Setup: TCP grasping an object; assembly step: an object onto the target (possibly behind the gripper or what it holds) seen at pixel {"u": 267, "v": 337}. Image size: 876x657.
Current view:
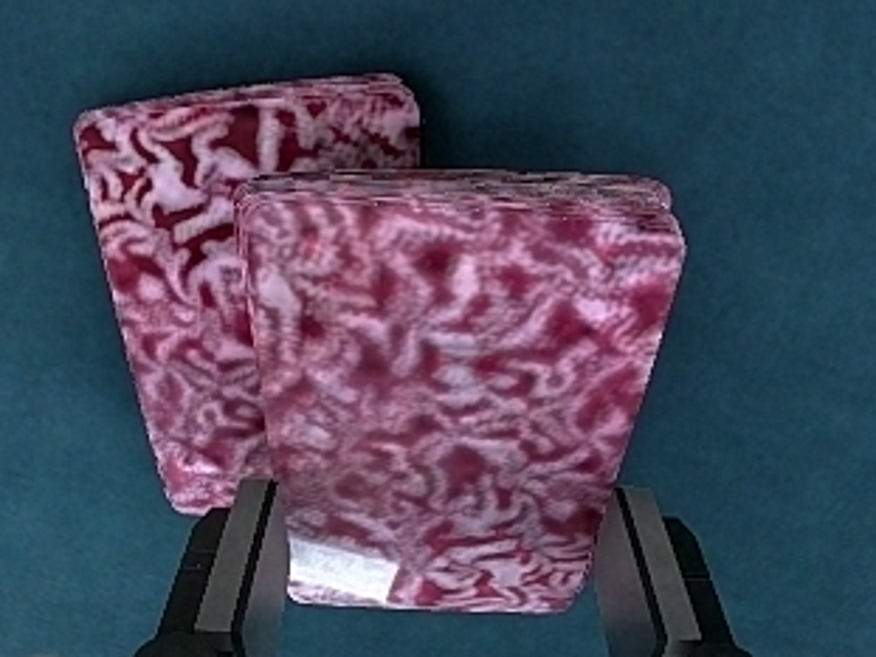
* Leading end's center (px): (449,423)
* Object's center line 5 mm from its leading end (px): (449,445)
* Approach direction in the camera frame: [0.01, -0.63, 0.78]
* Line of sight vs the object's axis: 43 degrees
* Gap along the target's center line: 19 mm
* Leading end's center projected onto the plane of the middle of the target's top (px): (447,361)
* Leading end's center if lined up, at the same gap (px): (246,396)
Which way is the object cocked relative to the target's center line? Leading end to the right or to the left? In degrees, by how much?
Left, 1 degree
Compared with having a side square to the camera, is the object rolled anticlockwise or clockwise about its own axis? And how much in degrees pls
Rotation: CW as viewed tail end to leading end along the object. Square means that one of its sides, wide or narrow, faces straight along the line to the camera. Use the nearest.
Clockwise, 2 degrees
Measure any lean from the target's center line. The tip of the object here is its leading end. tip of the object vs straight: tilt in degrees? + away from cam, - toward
-7°
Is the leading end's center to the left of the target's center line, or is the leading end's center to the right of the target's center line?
Right
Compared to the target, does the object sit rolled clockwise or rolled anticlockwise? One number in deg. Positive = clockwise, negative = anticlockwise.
1
